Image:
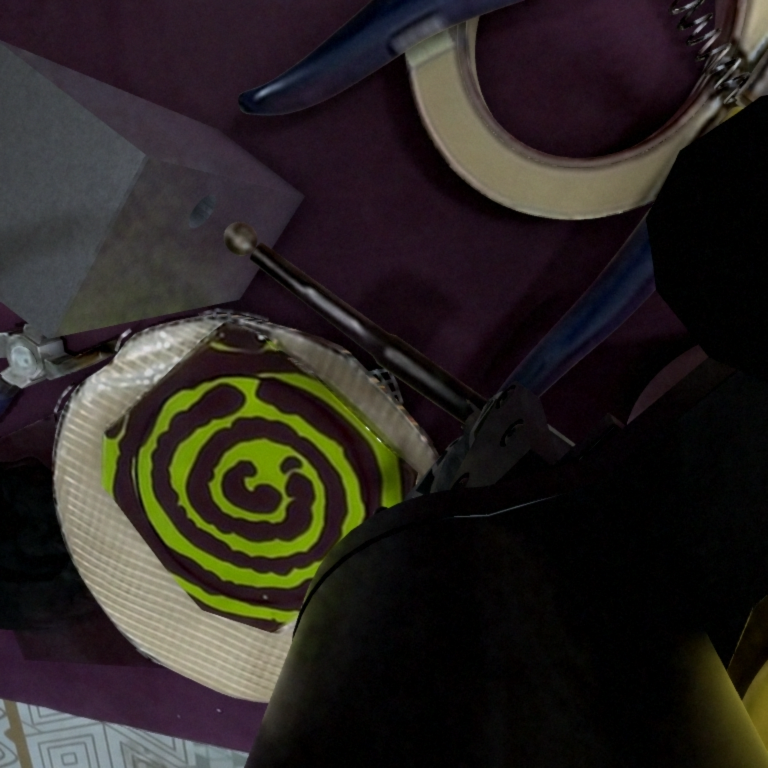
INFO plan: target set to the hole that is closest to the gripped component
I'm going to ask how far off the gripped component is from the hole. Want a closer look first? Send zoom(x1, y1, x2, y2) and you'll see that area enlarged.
zoom(170, 160, 330, 320)
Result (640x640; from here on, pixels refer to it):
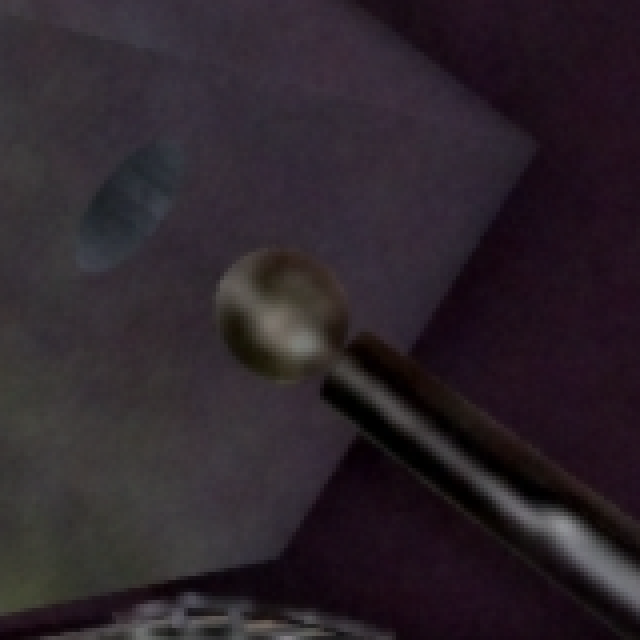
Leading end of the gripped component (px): (226, 274)
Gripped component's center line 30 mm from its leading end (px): (570, 525)
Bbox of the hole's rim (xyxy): [75, 138, 184, 273]
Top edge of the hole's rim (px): (178, 142)
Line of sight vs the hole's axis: 66.3°
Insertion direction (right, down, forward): [-0.79, -0.61, 0.02]
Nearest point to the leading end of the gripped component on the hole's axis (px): (211, 268)
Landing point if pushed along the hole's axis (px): (147, 213)
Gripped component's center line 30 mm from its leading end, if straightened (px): (557, 528)

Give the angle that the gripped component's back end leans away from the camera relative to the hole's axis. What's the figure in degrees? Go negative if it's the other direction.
12.2

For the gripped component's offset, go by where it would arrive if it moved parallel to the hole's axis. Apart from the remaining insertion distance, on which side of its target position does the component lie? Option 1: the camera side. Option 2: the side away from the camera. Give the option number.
2

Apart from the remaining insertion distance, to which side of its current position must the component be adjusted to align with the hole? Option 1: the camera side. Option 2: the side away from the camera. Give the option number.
1
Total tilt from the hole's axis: 12.3°
